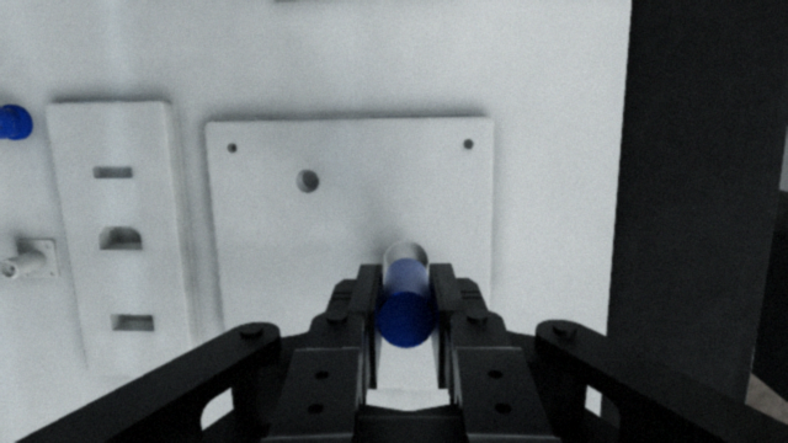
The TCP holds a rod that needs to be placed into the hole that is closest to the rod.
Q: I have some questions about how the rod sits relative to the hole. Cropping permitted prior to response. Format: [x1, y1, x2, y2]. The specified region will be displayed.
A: [310, 220, 510, 420]
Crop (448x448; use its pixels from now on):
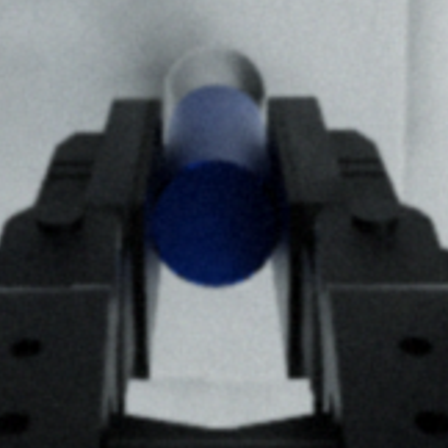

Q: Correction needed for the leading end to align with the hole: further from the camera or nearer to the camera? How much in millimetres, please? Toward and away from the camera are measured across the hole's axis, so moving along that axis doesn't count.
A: nearer, 3 mm

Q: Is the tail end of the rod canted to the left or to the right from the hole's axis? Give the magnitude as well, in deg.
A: right, 2°

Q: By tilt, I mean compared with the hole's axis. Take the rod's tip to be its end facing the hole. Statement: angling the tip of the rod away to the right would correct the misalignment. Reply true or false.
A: true

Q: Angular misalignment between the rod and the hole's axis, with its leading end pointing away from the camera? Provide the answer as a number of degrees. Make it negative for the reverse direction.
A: 6

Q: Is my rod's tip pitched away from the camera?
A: Yes.

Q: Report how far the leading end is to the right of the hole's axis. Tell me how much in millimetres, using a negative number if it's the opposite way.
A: 2
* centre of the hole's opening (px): [214, 93]
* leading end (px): [216, 131]
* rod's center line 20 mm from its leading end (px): [215, 162]
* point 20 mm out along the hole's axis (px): [205, 130]
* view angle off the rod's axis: 13°
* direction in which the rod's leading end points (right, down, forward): [0.03, -0.12, 0.99]
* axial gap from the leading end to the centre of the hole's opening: 10 mm
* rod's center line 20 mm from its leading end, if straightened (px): [207, 175]
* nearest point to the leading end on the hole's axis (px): [210, 111]
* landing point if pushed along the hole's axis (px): [220, 113]
